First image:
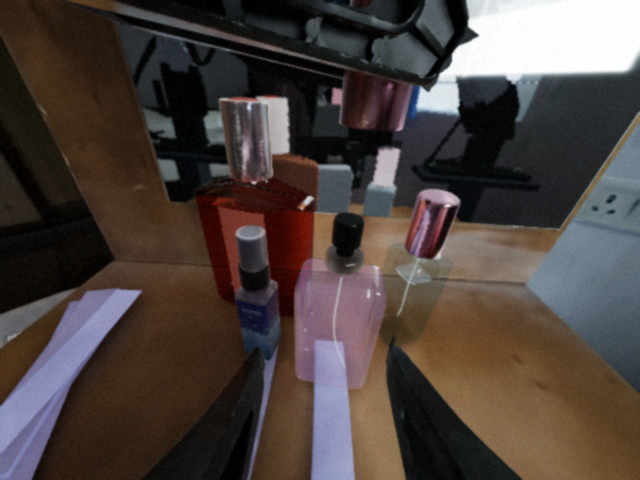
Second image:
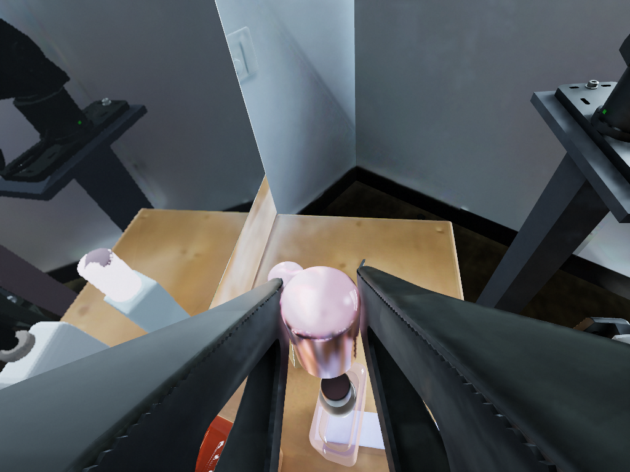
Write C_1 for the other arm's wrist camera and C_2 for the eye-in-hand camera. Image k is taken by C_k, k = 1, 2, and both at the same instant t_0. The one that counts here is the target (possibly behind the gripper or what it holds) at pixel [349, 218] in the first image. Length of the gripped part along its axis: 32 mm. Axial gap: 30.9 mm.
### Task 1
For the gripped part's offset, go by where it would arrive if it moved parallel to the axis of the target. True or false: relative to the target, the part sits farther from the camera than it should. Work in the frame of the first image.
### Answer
True
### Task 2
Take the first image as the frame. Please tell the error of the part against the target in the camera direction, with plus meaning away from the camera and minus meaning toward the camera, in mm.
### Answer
+2 mm
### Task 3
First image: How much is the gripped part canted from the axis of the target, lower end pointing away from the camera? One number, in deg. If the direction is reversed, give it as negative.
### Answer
1
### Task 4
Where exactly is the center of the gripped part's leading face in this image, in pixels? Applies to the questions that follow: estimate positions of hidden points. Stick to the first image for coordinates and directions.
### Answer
[370, 125]
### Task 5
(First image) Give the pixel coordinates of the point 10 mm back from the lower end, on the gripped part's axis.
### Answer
[376, 86]
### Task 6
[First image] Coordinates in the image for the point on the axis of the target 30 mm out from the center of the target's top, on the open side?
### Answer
[361, 128]
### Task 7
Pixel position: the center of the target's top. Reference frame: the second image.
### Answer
[335, 384]
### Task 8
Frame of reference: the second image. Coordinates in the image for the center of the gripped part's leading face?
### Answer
[326, 345]
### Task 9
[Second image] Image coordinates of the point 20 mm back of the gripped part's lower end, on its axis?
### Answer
[322, 317]
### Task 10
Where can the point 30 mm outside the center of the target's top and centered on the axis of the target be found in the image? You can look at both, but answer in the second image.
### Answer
[329, 356]
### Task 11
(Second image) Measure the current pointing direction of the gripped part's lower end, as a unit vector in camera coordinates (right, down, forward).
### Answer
[0.08, 0.64, 0.76]
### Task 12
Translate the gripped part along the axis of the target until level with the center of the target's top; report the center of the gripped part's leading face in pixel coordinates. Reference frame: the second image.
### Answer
[333, 375]
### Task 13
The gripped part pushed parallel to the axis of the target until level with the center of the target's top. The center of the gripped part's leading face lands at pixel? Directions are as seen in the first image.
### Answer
[356, 217]
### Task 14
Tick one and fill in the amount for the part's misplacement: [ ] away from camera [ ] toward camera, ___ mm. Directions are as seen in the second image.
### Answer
Away from camera, 3 mm
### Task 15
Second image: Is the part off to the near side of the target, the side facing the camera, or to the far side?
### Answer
far
